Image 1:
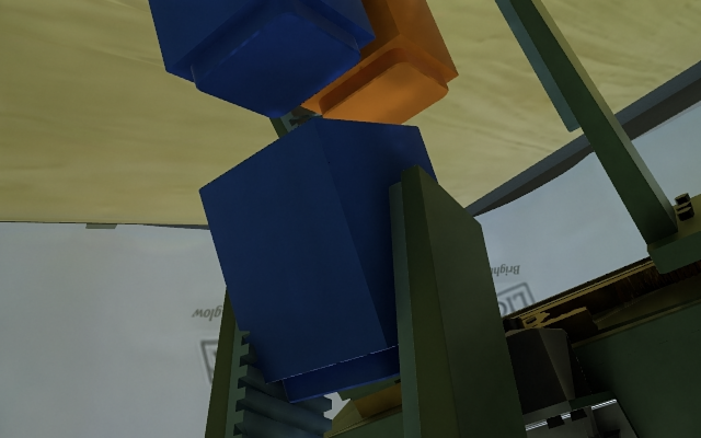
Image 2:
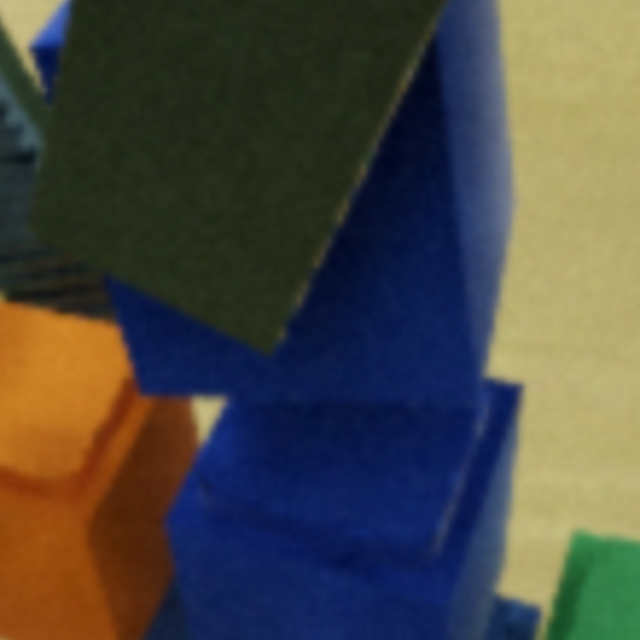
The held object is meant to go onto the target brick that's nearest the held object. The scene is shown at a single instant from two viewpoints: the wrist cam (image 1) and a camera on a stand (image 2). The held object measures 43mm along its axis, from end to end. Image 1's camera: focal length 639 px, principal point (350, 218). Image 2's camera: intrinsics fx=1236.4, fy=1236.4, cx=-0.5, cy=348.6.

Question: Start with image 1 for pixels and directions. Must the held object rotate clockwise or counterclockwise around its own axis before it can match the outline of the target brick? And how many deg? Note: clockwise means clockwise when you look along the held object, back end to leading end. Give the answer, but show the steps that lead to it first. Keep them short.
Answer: Across its leading end, its midline runs from (258, 187) to (371, 121)
Matched to the target brick, that would run from (250, 187) to (378, 122)
So it's rolled about 8° counterclockwise
So: Clockwise, 8 degrees
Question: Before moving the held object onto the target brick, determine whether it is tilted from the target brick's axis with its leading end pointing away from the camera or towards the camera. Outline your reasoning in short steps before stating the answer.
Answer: If it were straight, the held object would be seen about 64° from end-on
It's seen about 74° from end-on
Its back end leans 74 - 64 = 10° away from the camera, so its leading end points towards the camera
So: Towards
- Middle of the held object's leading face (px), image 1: (310, 156)
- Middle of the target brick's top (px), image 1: (281, 72)
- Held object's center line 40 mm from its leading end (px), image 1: (374, 355)
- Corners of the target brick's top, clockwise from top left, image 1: (187, 88), (287, 7), (368, 58), (276, 122)
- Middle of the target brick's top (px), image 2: (343, 425)
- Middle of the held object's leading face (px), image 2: (332, 298)
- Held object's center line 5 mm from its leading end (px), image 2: (324, 259)
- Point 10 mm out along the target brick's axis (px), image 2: (340, 366)
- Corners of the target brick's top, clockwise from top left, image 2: (271, 319), (499, 366), (431, 554), (185, 485)
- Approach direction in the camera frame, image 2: [0.22, 0.68, 0.69]
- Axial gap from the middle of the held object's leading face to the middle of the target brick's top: 20.0 mm
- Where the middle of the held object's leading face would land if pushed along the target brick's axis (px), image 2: (338, 424)
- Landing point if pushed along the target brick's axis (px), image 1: (283, 73)
